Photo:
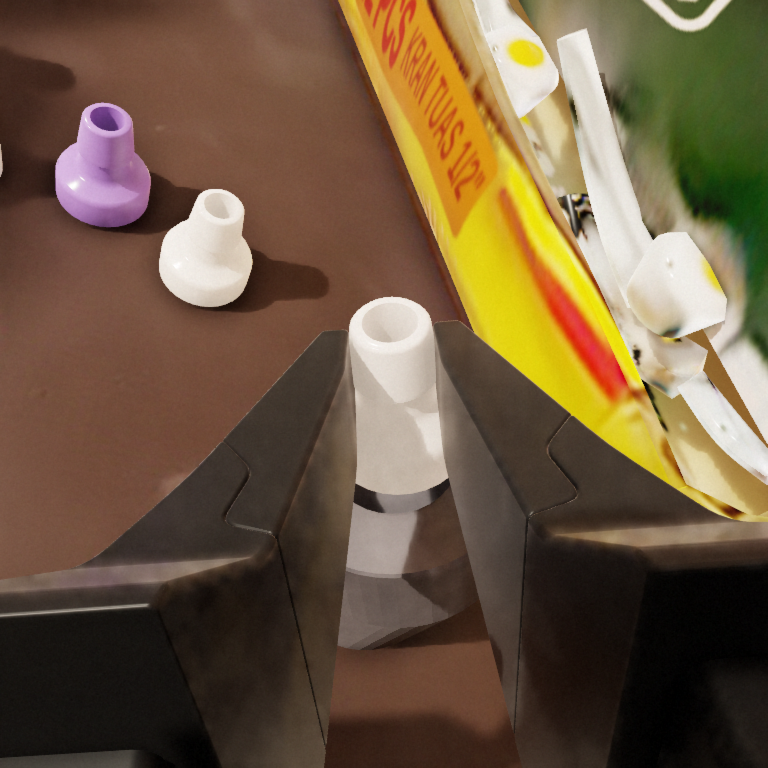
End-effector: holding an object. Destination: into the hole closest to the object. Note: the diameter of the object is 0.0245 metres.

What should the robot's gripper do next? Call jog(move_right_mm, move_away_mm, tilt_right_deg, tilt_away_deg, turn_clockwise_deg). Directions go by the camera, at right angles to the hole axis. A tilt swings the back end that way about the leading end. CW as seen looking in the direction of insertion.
jog(-1.4, 9.1, 0, -2, 0)
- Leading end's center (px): (399, 437)
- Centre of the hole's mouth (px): (394, 457)
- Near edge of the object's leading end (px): (405, 496)
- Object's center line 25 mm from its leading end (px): (391, 337)
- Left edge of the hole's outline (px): (330, 463)
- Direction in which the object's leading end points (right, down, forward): [0.07, 0.65, 0.75]
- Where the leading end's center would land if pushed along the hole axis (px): (405, 494)
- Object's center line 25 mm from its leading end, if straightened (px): (391, 341)
